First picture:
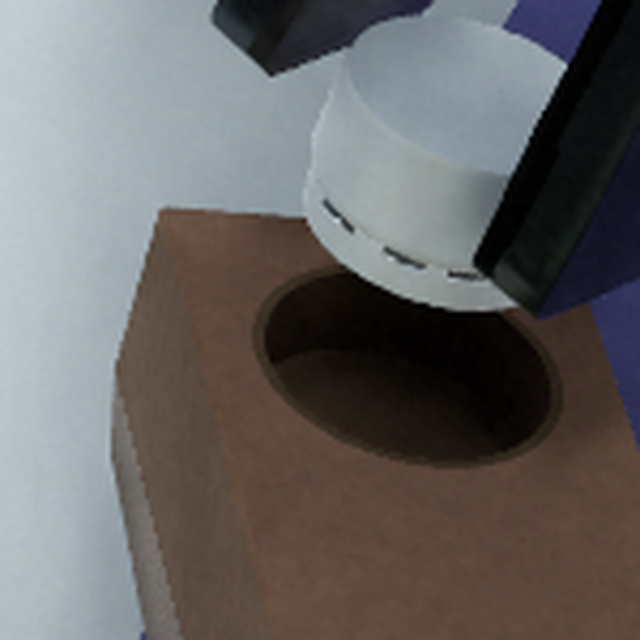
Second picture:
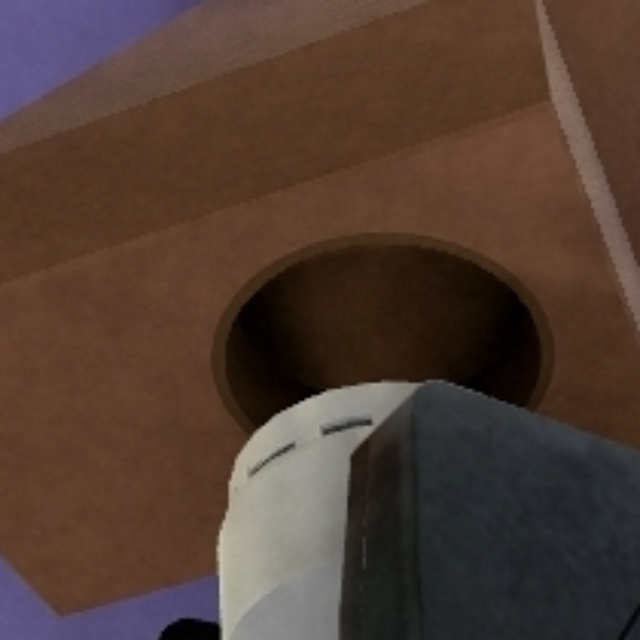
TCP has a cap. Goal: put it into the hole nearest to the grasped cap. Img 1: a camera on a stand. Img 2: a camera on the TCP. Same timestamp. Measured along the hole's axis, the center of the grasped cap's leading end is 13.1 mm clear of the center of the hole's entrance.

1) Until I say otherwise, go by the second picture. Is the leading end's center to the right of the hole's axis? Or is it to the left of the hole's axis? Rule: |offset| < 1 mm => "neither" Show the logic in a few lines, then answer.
Leading end at (384, 485), hole at (384, 366)
Gap along the axis ≈ 13.1 mm
Pushed straight in, it lands at (380, 350)
Its miss has a component of 2.7 px left
Scale that way ≈ 13.55 px/mm
Offset = 2.7 / 13.55 = 0.2 mm
=> neither
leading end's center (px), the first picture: (428, 230)
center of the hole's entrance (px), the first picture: (408, 364)
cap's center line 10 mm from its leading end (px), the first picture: (465, 128)
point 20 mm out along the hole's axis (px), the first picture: (470, 166)
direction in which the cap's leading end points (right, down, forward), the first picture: [-0.26, 0.79, 0.55]
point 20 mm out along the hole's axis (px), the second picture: (389, 582)
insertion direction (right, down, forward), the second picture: [-0.05, -0.72, 0.69]
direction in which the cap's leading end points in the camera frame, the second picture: [-0.09, -0.74, 0.66]
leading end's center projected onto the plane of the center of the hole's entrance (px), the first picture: (388, 359)
